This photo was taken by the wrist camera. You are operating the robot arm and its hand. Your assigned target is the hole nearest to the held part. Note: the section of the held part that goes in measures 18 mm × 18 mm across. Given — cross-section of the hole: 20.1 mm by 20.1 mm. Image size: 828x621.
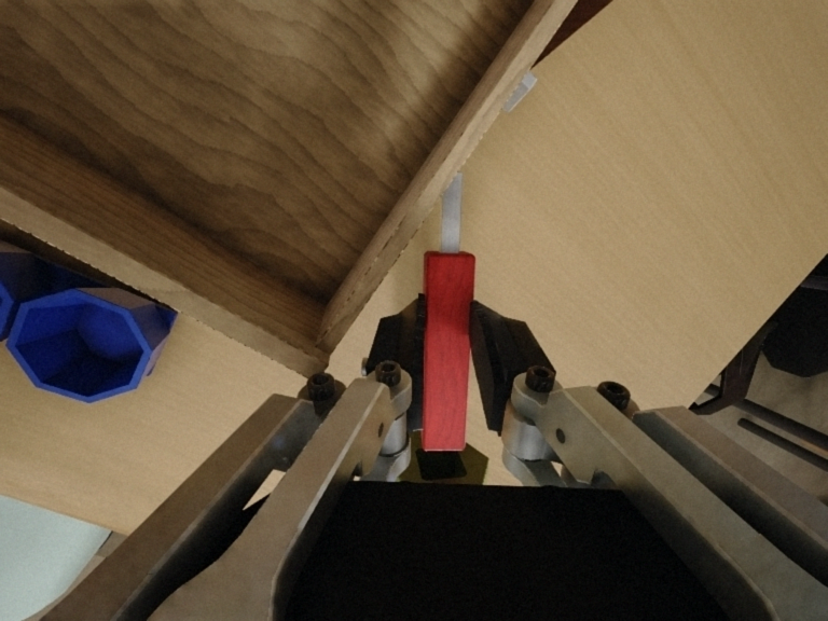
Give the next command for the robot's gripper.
Roll the held part 6.4° counterclockwise, as seen from its tail end. Then push it straight in.
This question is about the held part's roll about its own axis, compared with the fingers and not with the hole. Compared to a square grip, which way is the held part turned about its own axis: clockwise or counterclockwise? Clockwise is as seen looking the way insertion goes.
counterclockwise
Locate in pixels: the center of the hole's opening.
(440, 462)
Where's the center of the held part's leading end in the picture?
(441, 439)
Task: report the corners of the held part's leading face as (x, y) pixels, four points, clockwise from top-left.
(420, 427), (458, 426), (465, 452), (422, 453)
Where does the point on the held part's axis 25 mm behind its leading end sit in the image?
(443, 388)
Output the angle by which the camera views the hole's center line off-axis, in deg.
50.0
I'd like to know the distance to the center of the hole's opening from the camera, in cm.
16.3 cm
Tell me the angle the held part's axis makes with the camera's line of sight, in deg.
54.3
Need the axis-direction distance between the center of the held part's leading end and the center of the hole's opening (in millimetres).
12.1
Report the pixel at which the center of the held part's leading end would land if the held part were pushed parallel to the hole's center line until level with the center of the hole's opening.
(440, 462)
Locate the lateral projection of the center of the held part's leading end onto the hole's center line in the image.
(441, 439)
